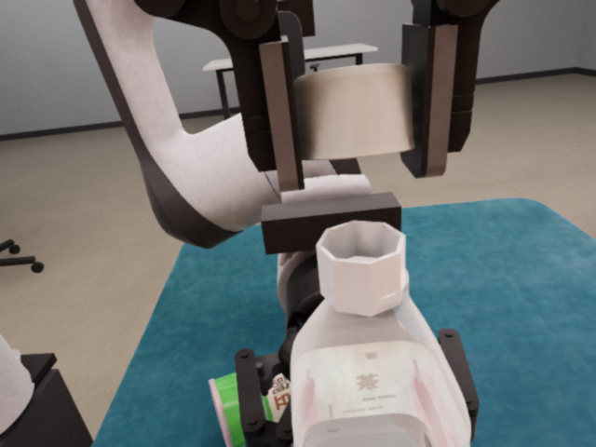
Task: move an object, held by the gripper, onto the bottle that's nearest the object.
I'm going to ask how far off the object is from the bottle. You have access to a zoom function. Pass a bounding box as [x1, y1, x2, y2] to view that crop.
[200, 30, 470, 300]
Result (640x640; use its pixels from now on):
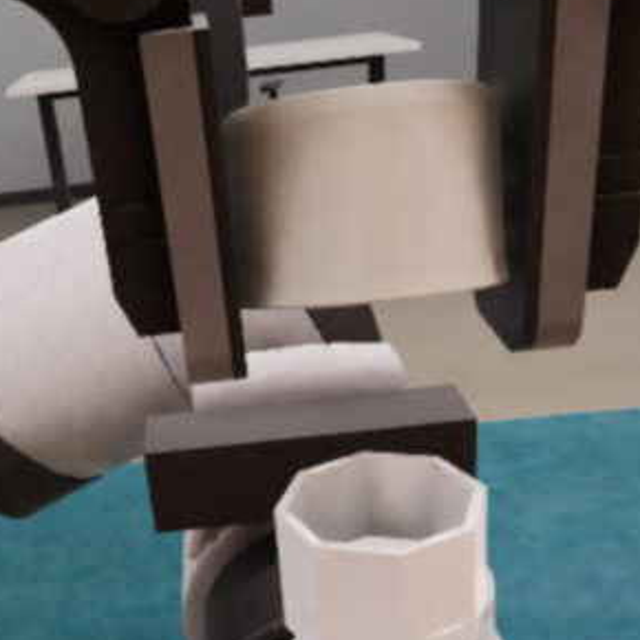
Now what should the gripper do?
Tilt the object's tail end 13° toward the camera, pivoting on its leading end. Shift the object 1 mm right and 5 mm toward the camera. Then slide it straight on.
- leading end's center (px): [366, 292]
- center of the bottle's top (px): [380, 497]
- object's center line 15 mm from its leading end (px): [357, 160]
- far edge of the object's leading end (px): [367, 282]
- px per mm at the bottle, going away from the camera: 3.9
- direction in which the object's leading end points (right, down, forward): [0.10, 0.97, 0.23]
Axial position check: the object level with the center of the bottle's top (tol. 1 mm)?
no
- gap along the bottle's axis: 25 mm
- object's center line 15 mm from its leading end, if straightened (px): [361, 161]
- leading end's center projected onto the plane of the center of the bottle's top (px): [374, 479]
